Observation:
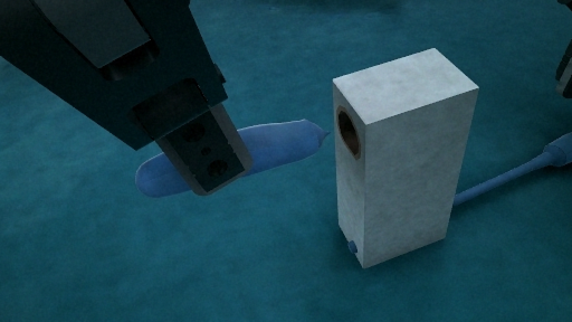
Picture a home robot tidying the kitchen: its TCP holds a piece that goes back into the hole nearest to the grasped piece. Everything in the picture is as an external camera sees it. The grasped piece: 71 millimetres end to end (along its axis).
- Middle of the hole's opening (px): (348, 133)
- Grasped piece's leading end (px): (331, 132)
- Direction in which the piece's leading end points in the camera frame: [0.94, -0.23, 0.25]
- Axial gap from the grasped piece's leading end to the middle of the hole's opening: 7.2 mm
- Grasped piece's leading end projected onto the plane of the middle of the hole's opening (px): (349, 126)
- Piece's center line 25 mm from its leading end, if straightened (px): (267, 152)
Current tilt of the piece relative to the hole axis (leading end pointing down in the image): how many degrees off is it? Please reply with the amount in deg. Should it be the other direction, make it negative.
4
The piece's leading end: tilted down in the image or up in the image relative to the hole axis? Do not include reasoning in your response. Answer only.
Down
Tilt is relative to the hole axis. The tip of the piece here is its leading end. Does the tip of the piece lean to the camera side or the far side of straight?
It leans to the far side, by 5°.
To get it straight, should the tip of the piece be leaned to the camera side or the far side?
Lean it 5° to the camera side.
